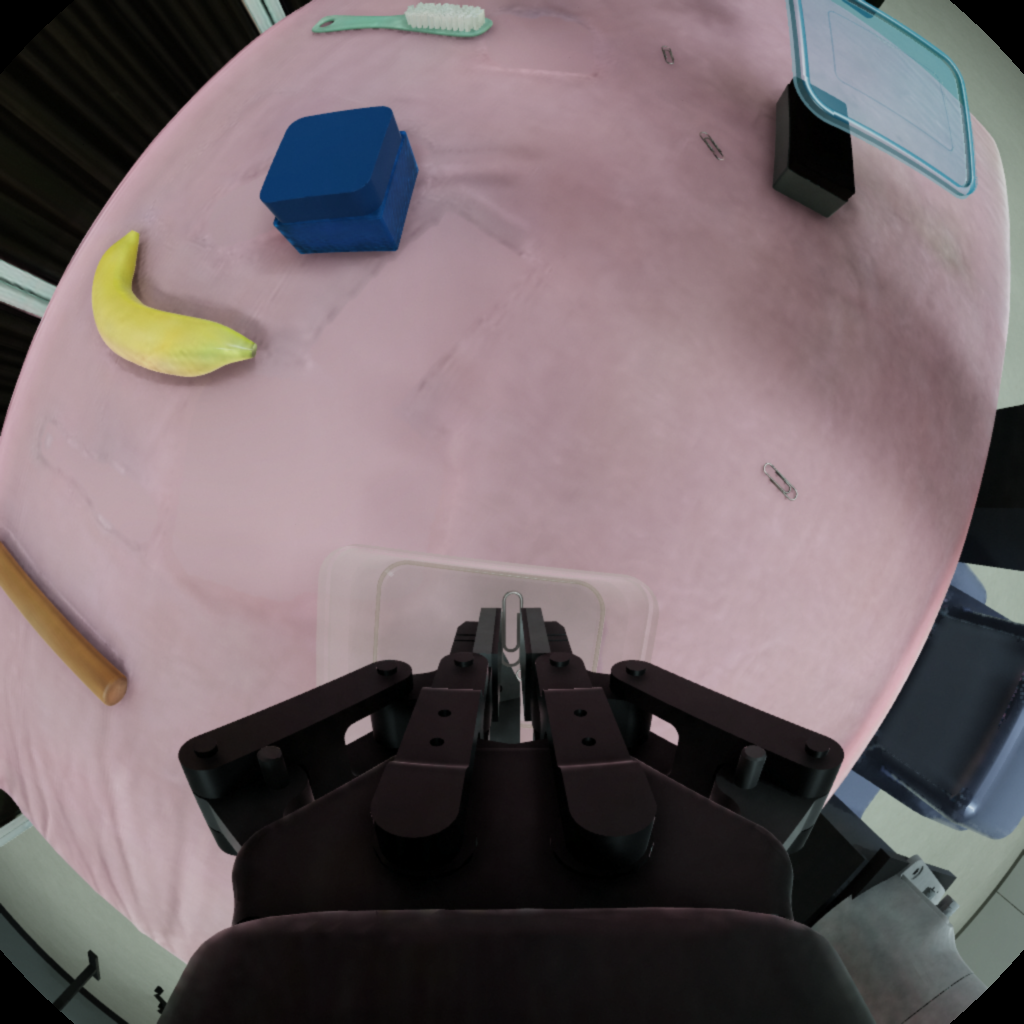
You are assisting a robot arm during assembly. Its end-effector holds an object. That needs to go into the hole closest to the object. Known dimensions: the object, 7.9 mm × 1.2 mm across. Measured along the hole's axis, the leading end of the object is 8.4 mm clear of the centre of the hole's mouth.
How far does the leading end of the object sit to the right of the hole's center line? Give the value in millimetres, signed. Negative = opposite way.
+10.0
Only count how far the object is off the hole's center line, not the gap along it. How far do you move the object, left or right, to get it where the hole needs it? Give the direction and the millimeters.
10.0 mm left
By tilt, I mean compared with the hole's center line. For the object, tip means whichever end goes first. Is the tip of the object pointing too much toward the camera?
No
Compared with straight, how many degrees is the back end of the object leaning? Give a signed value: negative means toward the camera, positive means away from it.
-7.3°
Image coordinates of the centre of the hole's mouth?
[482, 688]
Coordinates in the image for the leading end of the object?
[511, 666]
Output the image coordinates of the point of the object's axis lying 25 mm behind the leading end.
[511, 600]
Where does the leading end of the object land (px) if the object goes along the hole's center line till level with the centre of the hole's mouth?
[510, 688]
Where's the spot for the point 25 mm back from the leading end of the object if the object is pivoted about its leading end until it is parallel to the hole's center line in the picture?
[511, 598]
